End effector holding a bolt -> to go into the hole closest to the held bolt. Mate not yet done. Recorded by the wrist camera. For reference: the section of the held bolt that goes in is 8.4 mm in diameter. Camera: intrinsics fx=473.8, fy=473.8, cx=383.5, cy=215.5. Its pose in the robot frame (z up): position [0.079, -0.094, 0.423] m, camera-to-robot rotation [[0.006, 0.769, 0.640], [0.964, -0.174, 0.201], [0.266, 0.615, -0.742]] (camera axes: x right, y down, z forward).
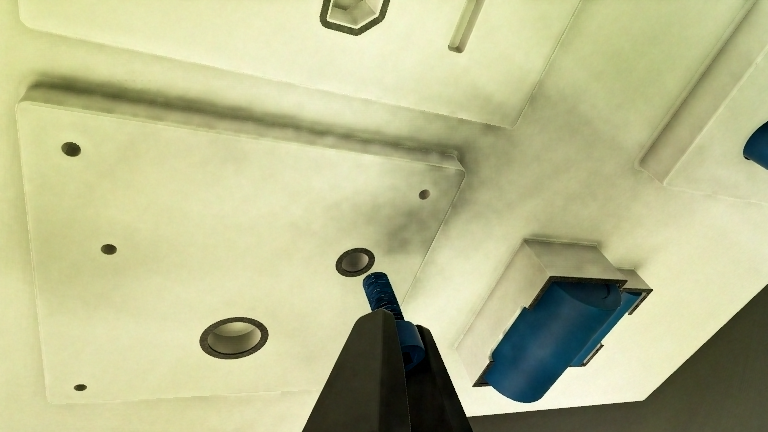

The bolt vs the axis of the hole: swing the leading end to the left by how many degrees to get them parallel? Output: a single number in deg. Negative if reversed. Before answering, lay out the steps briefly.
Leading end at (374, 280)
20 mm back along its center line: (393, 332)
If it were straight, that would be at (393, 332)
The difference has a component of 0.2 px to the right
At about 3.63 px/mm, that's 0.2 / 3.63 = 0.1 mm
Its back end leans asin(0.1 / 20) = 0° that way
Answer: 0
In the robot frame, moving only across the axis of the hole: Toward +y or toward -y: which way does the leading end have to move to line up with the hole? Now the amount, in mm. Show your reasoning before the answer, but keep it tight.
Move to the right ≈ -4.0 mm, along [-0.19, 0.98, 0.00]
Move further from the camera ≈ 0.1 mm, along [0.98, 0.19, 0.00]
y: -4.0 × 0.98 + 0.1 × 0.19 = -3.9 mm
Answer: 3.9 mm -y
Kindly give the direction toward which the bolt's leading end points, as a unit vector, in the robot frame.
[-0.01, -0.01, -1.00]
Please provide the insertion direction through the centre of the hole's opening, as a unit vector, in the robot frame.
[0.00, 0.00, -1.00]
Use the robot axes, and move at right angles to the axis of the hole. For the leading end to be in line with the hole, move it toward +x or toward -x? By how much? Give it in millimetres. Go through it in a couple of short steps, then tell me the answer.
Move to the right ≈ -4.0 mm, along [-0.19, 0.98, 0.00]
Move further from the camera ≈ 0.1 mm, along [0.98, 0.19, 0.00]
x: -4.0 × -0.19 + 0.1 × 0.98 = 0.9 mm
Answer: 0.9 mm +x
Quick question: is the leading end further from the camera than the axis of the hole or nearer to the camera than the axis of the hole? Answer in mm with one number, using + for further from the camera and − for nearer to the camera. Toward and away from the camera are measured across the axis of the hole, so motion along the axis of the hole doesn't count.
-0.1
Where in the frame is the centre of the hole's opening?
(355, 262)
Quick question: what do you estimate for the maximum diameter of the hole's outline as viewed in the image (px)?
28
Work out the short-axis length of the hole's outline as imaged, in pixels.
19
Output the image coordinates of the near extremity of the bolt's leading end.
(372, 271)
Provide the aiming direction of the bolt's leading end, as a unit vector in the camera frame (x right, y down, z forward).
[-0.27, -0.62, 0.73]
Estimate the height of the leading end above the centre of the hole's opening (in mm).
9.7
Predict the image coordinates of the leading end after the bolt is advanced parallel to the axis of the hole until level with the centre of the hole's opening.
(367, 258)
